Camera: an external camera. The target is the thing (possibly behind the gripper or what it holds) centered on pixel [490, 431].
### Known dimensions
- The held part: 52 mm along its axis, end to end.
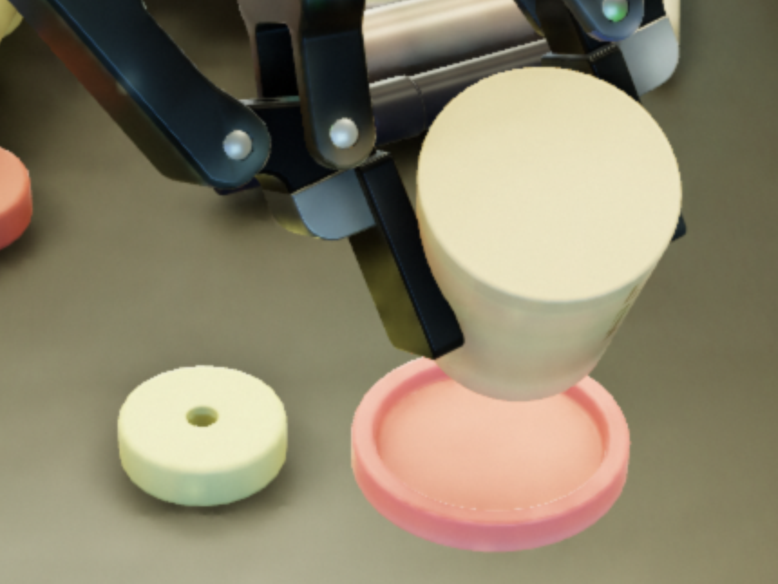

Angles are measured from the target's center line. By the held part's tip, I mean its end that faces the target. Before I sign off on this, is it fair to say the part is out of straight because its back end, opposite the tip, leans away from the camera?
No

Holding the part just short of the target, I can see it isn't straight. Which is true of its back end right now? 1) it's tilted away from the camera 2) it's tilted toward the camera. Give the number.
2

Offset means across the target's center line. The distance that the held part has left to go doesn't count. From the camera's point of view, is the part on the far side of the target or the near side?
The far side

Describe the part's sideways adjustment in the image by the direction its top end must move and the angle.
Left, 6°

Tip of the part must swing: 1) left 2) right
2

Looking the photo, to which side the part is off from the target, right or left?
Right

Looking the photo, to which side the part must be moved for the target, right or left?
Left
